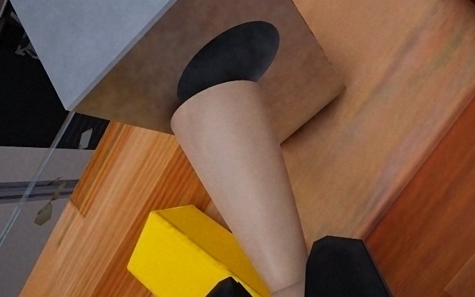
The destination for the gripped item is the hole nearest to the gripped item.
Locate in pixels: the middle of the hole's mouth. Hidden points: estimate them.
[230, 70]

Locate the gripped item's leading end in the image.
[218, 110]

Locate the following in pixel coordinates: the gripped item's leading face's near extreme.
[201, 91]

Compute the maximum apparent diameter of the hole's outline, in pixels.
122 px

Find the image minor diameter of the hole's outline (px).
61 px

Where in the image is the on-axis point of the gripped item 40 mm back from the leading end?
[288, 275]

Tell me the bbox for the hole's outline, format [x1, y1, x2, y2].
[177, 20, 279, 110]

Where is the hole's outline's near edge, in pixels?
[211, 39]

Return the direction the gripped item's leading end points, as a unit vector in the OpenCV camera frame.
[-0.37, -0.85, 0.38]

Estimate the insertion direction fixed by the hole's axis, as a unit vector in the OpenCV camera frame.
[-0.54, -0.75, 0.37]

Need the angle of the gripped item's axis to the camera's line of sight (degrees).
63.9°

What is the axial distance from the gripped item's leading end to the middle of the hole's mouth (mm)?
4.0 mm

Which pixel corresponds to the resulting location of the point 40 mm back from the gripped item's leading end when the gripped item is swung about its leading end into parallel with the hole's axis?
[322, 256]

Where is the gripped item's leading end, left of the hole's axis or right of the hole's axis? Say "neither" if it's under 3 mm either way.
left

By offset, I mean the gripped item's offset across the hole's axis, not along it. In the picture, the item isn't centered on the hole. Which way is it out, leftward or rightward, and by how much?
Leftward, 8.0 mm

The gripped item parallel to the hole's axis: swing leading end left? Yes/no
yes

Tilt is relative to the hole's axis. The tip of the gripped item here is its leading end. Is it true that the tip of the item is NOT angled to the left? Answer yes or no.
yes

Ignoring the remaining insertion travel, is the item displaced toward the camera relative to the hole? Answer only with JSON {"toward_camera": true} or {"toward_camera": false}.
{"toward_camera": false}

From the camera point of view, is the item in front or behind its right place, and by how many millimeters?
Behind, 5.0 mm
